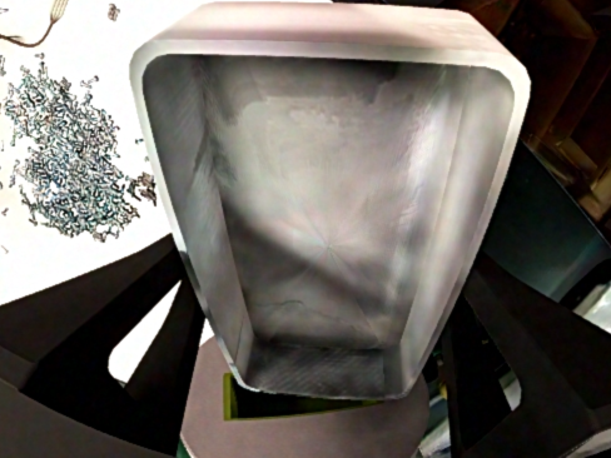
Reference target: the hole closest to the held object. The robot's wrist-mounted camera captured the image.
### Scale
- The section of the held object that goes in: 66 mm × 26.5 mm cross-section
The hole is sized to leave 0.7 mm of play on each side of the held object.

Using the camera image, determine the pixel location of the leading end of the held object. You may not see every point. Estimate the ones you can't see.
(324, 370)
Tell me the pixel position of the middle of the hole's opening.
(300, 391)
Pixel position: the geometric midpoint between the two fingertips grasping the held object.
(328, 237)
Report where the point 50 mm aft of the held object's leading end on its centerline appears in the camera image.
(325, 313)
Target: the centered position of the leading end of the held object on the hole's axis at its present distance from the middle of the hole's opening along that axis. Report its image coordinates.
(298, 355)
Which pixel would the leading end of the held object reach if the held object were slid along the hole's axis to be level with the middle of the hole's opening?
(324, 405)
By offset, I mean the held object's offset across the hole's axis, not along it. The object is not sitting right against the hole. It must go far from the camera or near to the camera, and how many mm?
Far from the camera, by 9.2 mm.
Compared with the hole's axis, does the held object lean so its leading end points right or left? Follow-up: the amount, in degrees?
Right, 1°
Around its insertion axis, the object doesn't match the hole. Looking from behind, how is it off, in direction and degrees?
Clockwise by 14°
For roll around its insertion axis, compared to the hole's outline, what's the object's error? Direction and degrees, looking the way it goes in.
Clockwise 14°
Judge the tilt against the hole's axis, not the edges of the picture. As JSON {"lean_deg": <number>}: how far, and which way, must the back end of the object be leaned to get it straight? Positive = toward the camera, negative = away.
{"lean_deg": -15}
